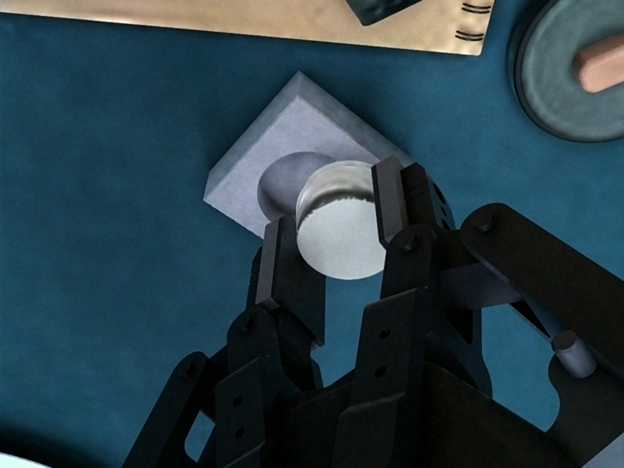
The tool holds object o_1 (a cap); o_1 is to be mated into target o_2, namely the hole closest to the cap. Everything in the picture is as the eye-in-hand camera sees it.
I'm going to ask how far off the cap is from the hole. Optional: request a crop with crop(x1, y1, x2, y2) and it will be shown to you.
crop(150, 0, 450, 300)
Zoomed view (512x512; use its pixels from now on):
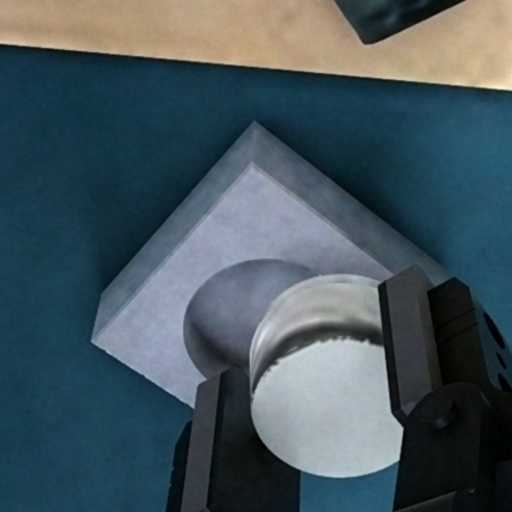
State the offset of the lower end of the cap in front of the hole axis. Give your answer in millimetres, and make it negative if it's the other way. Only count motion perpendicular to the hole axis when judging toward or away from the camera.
11
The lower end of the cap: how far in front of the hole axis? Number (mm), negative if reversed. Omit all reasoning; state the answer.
11
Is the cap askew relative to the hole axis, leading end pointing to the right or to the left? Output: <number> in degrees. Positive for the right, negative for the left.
1
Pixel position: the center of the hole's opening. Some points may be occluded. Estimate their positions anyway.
(268, 332)
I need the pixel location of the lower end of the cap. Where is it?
(339, 345)
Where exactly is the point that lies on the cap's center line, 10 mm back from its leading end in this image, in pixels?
(340, 379)
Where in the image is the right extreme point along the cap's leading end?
(424, 344)
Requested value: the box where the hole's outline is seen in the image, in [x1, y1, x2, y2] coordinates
[183, 259, 353, 400]
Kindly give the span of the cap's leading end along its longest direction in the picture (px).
170
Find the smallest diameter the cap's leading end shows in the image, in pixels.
140
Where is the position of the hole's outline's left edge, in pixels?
(183, 334)
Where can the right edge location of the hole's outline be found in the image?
(353, 331)
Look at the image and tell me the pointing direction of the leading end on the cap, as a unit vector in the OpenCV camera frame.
[0.02, -0.60, 0.80]
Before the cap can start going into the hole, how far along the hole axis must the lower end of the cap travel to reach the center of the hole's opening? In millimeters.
21 mm
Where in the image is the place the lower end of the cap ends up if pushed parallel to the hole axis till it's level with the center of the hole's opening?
(335, 283)
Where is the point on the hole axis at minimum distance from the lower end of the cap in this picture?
(266, 396)
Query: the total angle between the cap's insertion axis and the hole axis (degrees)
1
